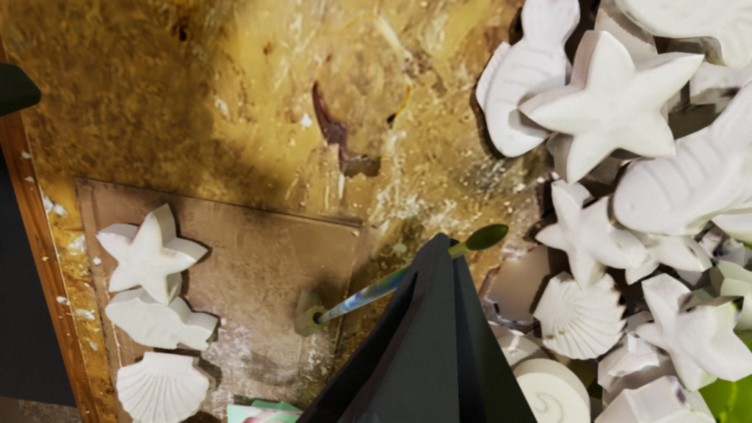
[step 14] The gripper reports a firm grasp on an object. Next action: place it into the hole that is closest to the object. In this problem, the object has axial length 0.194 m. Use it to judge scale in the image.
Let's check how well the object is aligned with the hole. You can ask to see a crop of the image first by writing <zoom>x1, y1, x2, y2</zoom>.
<zoom>280, 260, 380, 360</zoom>
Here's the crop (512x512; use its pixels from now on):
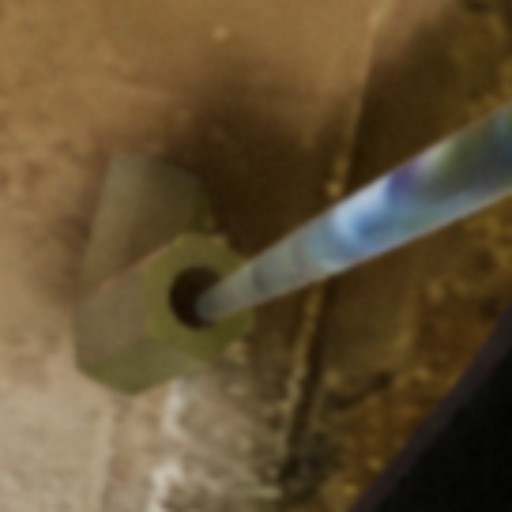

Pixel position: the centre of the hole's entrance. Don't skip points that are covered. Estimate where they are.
(198, 297)

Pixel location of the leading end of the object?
(209, 306)

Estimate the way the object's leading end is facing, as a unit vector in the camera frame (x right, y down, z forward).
[-0.36, 0.34, 0.87]

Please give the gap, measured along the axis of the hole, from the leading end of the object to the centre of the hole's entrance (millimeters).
2.5 mm

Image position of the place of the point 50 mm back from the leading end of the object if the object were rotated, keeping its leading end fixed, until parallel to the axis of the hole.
(364, 230)

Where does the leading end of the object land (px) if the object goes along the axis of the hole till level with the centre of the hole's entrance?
(202, 309)

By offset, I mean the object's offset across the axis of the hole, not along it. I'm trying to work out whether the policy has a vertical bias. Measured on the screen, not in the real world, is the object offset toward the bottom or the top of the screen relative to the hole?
Bottom

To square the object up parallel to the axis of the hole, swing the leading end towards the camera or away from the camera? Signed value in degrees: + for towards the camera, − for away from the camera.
+6

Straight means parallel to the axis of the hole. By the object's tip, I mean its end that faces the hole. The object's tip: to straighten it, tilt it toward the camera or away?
Toward, by 6°.

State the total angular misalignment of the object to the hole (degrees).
6°
